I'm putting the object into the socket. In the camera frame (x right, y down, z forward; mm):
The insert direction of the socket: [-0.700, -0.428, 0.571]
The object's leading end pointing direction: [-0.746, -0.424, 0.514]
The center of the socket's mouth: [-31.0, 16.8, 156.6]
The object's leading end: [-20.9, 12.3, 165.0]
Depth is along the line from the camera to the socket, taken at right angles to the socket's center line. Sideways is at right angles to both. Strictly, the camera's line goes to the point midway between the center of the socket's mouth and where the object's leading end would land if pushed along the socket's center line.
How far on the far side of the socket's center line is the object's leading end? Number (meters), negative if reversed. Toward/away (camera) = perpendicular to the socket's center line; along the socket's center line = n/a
0.0084

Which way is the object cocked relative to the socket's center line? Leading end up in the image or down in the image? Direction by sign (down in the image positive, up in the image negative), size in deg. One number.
2

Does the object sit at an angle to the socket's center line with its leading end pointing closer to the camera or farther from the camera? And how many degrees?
Closer, 3°

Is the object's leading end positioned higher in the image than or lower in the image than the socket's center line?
Higher
